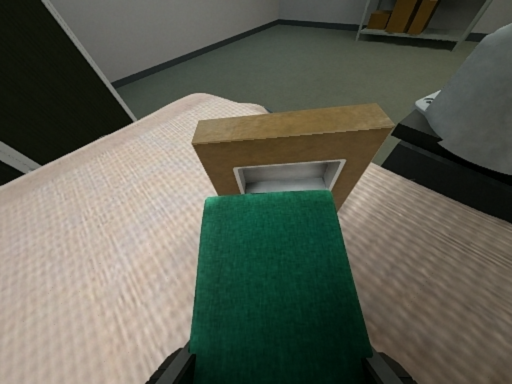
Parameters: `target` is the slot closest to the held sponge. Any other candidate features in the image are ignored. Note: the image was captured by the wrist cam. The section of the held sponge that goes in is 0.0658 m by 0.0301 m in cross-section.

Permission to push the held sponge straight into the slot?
No. Swing the held sponge's rear end 6° closer to the camera, pivoting on its leading end. Move the held sponge 15 mm right and 16 mm farther from the camera. Then slide it straight in.
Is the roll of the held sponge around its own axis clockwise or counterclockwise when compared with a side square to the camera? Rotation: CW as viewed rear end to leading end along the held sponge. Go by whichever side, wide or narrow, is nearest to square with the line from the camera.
Counterclockwise
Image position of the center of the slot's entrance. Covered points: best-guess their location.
(286, 180)
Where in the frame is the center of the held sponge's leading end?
(267, 203)
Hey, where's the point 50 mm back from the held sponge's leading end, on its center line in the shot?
(272, 303)
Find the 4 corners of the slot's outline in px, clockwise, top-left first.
(237, 168), (341, 160), (327, 190), (244, 195)
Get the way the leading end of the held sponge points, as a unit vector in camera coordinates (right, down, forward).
[-0.02, -0.88, 0.48]
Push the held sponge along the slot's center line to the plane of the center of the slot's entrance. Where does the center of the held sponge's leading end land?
(265, 169)
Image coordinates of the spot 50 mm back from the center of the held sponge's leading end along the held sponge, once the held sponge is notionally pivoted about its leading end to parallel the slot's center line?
(272, 304)
